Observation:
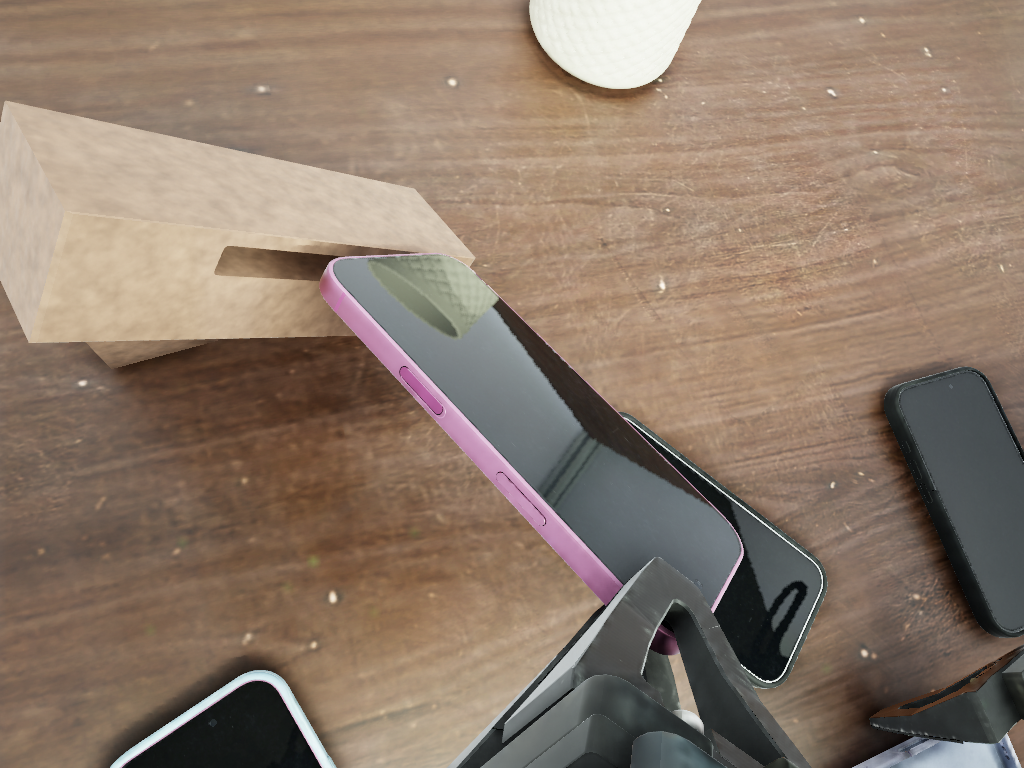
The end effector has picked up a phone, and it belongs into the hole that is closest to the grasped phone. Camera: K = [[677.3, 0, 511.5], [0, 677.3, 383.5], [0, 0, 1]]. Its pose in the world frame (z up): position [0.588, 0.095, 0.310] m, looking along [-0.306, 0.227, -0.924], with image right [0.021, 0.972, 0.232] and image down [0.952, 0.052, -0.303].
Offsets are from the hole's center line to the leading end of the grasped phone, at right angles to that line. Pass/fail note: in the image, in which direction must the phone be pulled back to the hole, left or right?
Left
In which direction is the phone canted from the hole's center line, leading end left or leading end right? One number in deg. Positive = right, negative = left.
-5.2
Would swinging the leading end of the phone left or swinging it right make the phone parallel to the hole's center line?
right
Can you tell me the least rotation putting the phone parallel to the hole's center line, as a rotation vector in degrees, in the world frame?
[5, -3, -7]
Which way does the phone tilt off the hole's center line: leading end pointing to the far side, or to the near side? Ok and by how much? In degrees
7.4 deg to the near side
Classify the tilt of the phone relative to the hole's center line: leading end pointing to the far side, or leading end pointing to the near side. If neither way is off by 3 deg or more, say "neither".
near side
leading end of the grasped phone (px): (387, 262)
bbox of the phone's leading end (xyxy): [318, 250, 443, 275]
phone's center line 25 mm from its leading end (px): (435, 311)
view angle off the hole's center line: 50.6 deg
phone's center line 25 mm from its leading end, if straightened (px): (427, 311)
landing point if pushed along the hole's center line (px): (367, 237)
